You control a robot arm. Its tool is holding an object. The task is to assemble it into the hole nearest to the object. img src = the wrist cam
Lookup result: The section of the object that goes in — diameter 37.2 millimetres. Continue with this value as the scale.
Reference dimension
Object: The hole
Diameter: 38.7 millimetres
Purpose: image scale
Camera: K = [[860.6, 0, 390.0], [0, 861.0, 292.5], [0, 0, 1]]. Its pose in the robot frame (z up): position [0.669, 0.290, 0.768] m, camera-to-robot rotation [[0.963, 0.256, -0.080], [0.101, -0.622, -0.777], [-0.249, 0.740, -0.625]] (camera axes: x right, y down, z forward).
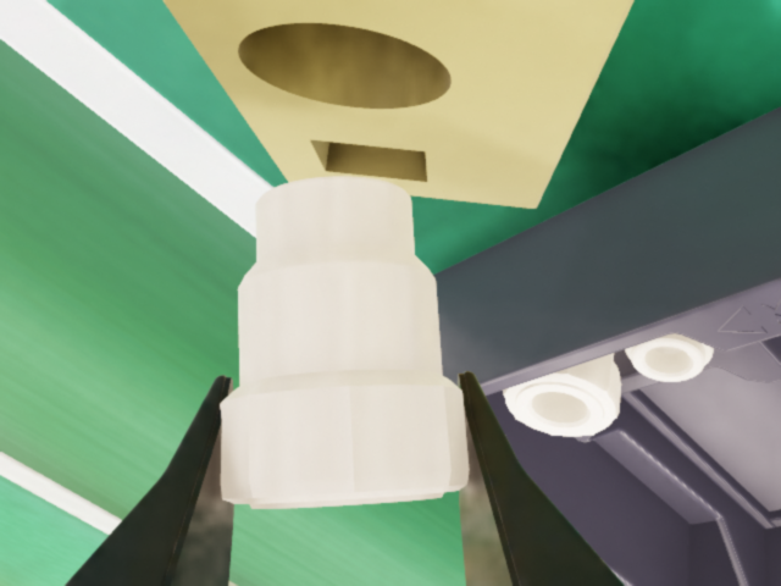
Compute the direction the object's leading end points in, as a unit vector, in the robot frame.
[-0.32, 0.44, -0.84]
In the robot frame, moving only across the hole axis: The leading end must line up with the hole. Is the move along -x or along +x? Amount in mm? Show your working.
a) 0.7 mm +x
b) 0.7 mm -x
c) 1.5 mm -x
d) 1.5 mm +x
Move right ≈ -1.2 mm, along [0.98, -0.05, -0.20]
Move to the far side ≈ -12.8 mm, along [-0.15, -0.85, -0.51]
x: -1.2 × 0.98 + -12.8 × -0.15 = 0.7 mm
Answer: a
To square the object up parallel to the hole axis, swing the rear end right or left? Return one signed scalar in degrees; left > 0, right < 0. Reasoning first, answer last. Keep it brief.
Leading end at (333, 202)
50 mm back along its center line: (345, 465)
If it were straight, that would be at (298, 463)
The difference has a component of 46.7 px right
At about 5.45 px/mm, that's 46.7 / 5.45 = 8.6 mm
Its rear end leans asin(8.6 / 50) = 10° that way, so its leading end points left
Answer: 10
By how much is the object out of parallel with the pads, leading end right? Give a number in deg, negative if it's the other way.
-2
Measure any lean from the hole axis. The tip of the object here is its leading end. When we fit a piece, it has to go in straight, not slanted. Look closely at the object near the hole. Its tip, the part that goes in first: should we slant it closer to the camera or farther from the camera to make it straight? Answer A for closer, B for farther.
A
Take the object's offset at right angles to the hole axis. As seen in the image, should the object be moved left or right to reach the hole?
Left
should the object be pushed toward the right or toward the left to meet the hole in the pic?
toward the left
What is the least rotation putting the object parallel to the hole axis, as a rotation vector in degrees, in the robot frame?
[5, -9, -6]
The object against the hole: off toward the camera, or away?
away
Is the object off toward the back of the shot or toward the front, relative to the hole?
Toward the back
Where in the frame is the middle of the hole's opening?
(345, 70)
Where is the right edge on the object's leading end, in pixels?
(410, 200)
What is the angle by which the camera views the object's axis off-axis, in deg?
72°
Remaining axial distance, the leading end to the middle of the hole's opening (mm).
21.5 mm
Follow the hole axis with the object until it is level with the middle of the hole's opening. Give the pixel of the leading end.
(348, 95)
